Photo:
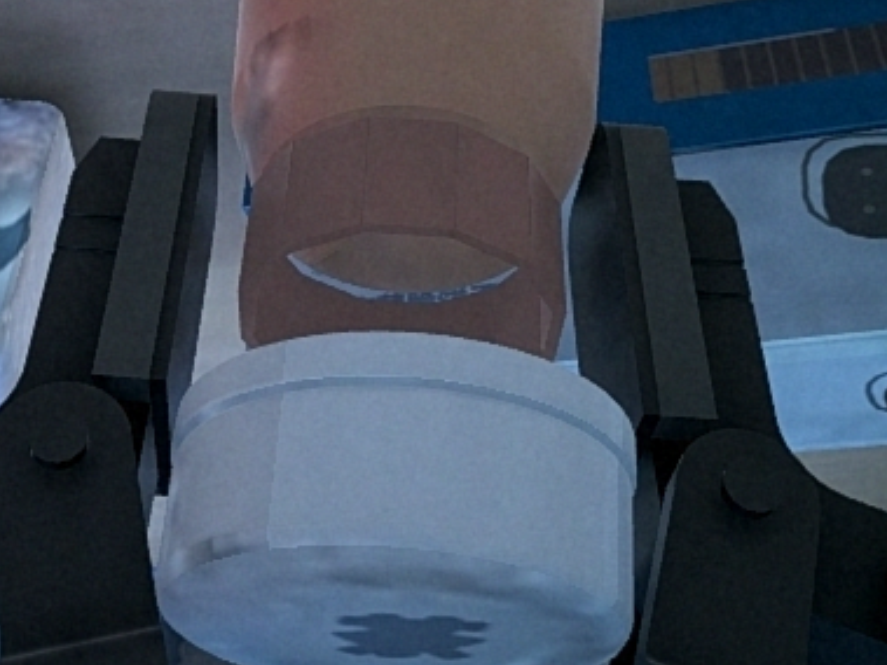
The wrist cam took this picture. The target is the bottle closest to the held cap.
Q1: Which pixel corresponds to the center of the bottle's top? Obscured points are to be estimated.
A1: (399, 327)

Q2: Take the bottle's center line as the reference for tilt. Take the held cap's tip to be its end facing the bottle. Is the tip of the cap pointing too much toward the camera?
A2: Yes

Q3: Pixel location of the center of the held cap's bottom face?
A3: (403, 438)

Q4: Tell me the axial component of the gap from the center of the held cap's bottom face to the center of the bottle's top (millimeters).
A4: 19.5

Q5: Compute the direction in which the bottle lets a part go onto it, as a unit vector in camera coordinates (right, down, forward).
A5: [0.06, -0.73, 0.68]

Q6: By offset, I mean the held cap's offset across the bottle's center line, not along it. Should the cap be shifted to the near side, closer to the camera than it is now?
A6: No

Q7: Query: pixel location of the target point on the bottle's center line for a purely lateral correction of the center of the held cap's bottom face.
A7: (394, 497)

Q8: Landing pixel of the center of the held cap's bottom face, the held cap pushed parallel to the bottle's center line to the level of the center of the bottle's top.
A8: (407, 263)

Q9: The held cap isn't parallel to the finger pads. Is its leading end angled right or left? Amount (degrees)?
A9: 1.3° right

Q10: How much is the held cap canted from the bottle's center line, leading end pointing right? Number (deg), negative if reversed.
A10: 1.1

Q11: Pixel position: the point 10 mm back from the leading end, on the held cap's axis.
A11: (398, 548)
